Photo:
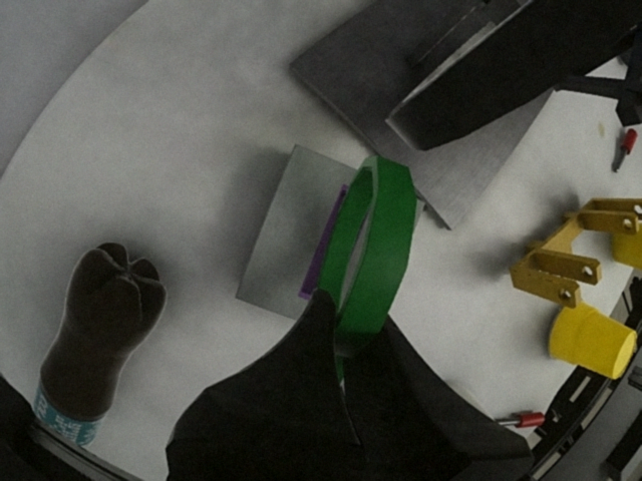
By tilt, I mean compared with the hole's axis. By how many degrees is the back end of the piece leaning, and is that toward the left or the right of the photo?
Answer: 5°, toward the left.

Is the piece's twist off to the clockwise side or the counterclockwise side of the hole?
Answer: counterclockwise

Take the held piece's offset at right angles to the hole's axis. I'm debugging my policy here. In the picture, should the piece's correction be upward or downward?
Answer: Downward

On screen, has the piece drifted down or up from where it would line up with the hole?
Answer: Up

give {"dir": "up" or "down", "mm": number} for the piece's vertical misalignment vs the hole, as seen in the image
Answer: {"dir": "up", "mm": 8.1}

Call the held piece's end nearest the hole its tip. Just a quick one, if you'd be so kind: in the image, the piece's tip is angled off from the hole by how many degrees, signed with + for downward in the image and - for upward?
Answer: -8°

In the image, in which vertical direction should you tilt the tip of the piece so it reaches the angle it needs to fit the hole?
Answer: Down

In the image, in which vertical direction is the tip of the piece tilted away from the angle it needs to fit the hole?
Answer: Up
